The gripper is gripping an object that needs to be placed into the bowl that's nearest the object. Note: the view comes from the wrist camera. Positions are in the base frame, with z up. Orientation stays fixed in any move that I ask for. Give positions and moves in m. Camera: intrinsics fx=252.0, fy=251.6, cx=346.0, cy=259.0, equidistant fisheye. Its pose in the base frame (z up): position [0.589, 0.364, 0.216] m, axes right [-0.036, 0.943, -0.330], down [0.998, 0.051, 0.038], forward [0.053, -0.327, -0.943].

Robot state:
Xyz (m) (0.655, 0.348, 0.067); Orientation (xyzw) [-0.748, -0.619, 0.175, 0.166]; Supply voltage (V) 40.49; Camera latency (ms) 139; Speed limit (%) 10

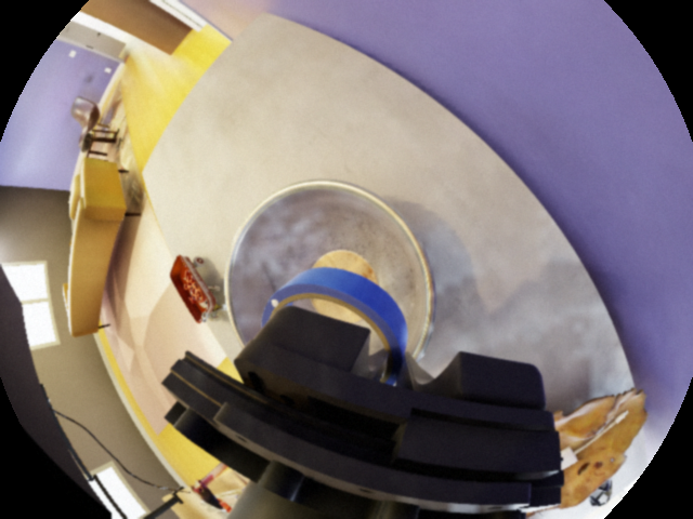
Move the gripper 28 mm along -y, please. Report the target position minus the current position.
(0.000, -0.028, 0.000)

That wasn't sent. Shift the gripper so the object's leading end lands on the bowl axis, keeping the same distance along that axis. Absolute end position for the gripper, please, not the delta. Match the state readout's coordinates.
(0.642, 0.314, 0.067)
